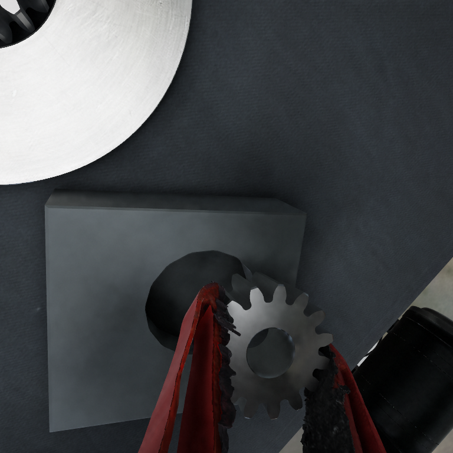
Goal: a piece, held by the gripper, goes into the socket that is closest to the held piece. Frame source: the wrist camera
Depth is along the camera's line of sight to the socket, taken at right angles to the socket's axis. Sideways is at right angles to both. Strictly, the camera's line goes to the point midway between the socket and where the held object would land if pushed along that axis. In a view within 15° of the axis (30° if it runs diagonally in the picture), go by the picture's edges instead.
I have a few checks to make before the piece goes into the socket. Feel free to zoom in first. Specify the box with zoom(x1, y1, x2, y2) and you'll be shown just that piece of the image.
zoom(110, 150, 380, 420)
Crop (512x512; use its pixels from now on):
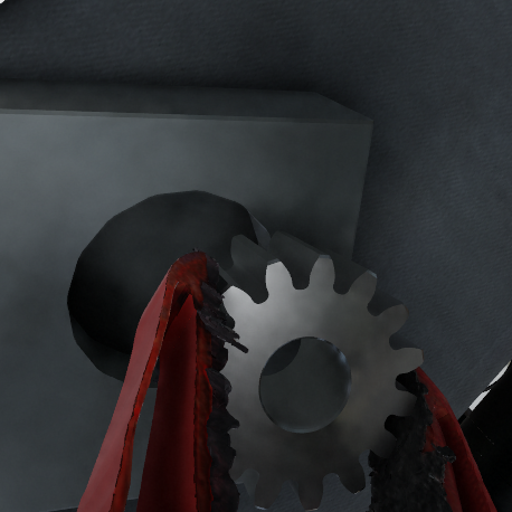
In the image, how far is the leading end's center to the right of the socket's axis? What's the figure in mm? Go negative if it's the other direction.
9.9
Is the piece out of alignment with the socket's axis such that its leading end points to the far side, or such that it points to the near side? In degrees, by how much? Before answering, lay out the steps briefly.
Leading end at [264, 337]
20 mm back along its center line: [295, 373]
If it were straight, that would be at [306, 398]
The difference has a component of 24.0 px to the near side
At about 4.58 px/mm, that's 24.0 / 4.58 = 5.2 mm
Its tail end leans asin(5.2 / 20) = 15° that way, so its leading end points to the far side
Answer: Far side, 15°
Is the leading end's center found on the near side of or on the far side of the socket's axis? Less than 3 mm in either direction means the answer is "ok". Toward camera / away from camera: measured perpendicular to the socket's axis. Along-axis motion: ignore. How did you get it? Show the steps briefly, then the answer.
Leading end at [264, 337], socket at [178, 293]
Gap along the axis ≈ 10.2 mm
Pushed straight in, it lands at [246, 312]
Its miss has a component of 53.1 px to the far side
Scale that way ≈ 4.11 px/mm
Offset = 53.1 / 4.11 = 12.9 mm
Answer: Far side
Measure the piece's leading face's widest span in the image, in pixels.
217 px
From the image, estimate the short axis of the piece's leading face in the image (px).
201 px
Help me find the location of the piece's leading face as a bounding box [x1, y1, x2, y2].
[156, 230, 363, 442]
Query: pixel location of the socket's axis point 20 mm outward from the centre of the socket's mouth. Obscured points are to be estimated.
[206, 346]
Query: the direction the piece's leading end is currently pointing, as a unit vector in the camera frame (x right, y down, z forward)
[-0.21, -0.04, 0.98]
